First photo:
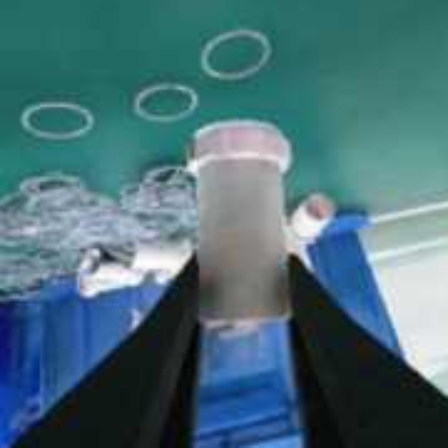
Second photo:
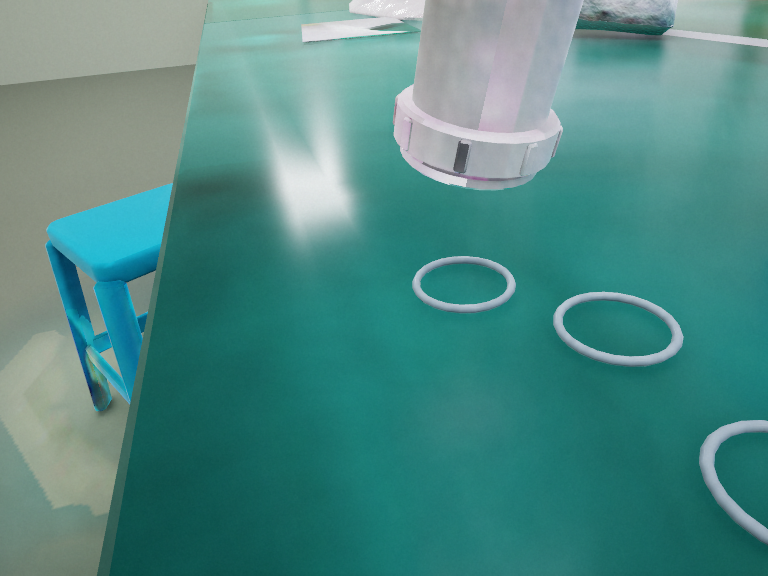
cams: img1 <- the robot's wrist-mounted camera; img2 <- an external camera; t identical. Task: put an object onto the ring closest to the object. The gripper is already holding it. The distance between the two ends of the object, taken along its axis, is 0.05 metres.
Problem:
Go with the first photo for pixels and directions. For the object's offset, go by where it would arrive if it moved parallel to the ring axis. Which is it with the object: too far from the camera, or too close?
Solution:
Too close to the camera, 3.1 mm.

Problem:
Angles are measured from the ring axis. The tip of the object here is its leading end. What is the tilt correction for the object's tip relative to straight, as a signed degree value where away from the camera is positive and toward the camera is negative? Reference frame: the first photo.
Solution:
+6°

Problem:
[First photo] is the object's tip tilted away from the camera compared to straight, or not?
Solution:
no
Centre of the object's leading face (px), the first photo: [237, 136]
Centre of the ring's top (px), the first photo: [235, 57]
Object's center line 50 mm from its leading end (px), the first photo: [244, 316]
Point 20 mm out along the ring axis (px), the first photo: [248, 105]
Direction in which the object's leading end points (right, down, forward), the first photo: [-0.04, -0.95, 0.32]
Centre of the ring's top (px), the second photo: [463, 279]
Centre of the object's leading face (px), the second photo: [467, 158]
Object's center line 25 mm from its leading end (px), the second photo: [498, 17]
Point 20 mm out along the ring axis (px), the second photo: [464, 200]
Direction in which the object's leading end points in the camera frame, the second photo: [-0.10, 0.77, 0.62]
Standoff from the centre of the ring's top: 31.3 mm
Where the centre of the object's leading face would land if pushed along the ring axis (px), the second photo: [465, 294]
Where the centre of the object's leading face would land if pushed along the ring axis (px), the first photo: [217, 55]

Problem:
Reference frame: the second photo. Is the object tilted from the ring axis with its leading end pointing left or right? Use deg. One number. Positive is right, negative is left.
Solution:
-11

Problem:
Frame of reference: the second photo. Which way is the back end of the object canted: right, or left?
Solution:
It's canted right.
